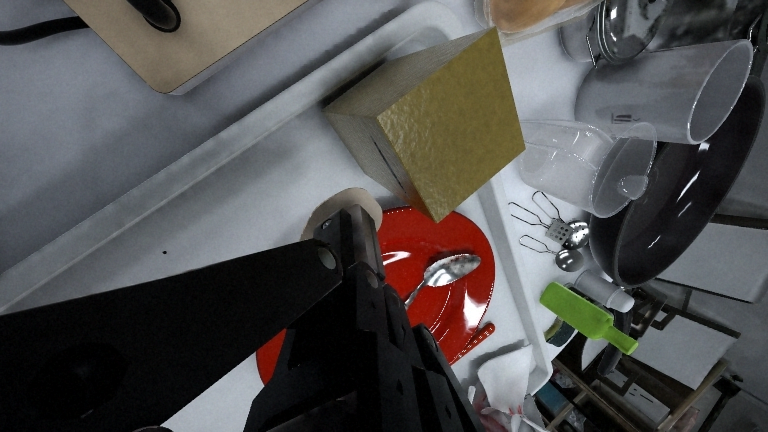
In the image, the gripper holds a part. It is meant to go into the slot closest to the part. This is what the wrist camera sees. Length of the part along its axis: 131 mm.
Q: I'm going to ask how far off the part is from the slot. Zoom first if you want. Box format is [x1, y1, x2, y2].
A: [330, 110, 450, 230]
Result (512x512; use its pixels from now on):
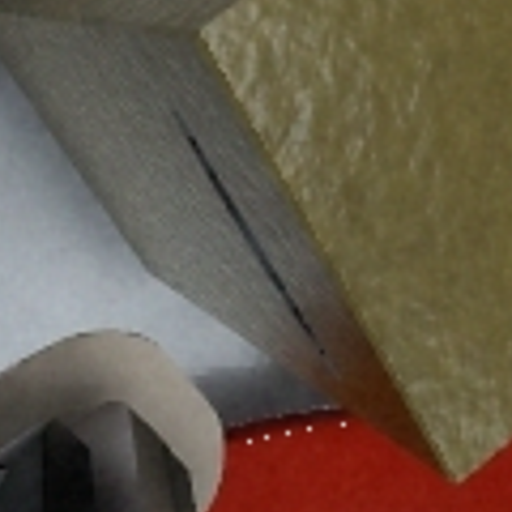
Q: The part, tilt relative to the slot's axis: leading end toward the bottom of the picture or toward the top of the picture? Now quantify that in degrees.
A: Up, 4°
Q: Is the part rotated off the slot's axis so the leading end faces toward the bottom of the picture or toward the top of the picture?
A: Up
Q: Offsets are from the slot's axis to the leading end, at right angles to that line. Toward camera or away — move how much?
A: 7.2 mm away from the camera.
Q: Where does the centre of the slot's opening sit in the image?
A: [259, 253]
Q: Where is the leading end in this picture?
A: [187, 378]
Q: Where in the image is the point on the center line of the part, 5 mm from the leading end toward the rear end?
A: [153, 410]
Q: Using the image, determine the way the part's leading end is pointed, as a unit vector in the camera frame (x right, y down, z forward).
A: [0.72, -0.69, 0.09]
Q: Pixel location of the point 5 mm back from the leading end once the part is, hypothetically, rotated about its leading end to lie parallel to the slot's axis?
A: [151, 407]
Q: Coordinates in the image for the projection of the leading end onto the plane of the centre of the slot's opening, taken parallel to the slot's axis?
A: [303, 285]
